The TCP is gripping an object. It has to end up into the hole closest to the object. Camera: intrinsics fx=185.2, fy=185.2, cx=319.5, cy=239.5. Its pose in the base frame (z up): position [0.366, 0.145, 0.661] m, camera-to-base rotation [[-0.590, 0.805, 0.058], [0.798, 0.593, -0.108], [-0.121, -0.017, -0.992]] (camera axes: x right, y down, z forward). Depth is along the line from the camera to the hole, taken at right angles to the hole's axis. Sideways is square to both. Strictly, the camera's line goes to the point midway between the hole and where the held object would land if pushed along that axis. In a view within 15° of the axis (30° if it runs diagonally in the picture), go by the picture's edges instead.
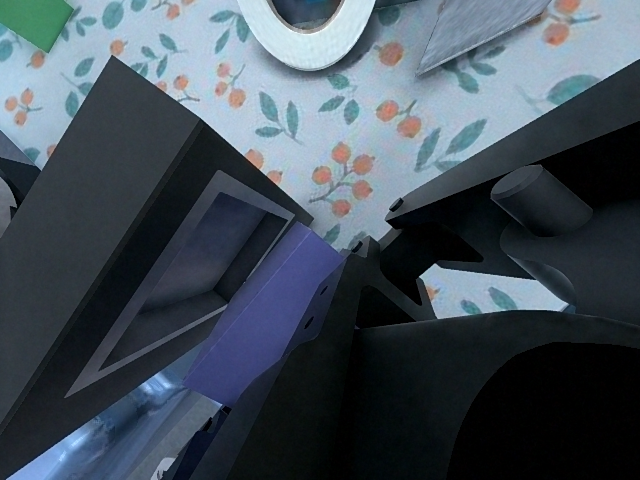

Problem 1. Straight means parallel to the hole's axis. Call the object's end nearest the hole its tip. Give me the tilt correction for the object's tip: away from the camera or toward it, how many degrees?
Away from the camera, 20°

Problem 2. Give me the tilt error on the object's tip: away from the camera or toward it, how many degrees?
Toward the camera, 20°

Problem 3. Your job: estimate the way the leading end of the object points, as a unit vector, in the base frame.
[-0.08, -0.94, 0.34]

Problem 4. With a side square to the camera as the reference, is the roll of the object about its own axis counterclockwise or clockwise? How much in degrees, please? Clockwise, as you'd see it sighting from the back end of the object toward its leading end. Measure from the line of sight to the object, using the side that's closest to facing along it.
19° counterclockwise
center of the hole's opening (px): x=226, y=269
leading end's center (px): x=258, y=274
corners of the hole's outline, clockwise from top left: x=220, y=191, x=288, y=220, x=229, y=303, x=95, y=374
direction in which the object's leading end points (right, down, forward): [-0.74, -0.63, -0.24]

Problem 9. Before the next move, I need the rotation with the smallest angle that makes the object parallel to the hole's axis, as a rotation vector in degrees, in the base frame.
[20, 0, 5]

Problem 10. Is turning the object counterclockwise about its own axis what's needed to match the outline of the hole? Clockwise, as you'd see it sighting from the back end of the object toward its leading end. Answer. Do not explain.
yes

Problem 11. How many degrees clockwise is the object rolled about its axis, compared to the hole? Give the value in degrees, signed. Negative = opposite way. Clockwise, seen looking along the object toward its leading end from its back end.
4

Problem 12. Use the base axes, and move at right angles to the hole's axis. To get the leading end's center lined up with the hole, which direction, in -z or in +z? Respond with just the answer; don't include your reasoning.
+z
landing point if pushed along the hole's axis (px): x=237, y=257
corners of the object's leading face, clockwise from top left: x=296, y=220, x=310, y=228, x=177, y=386, x=232, y=296
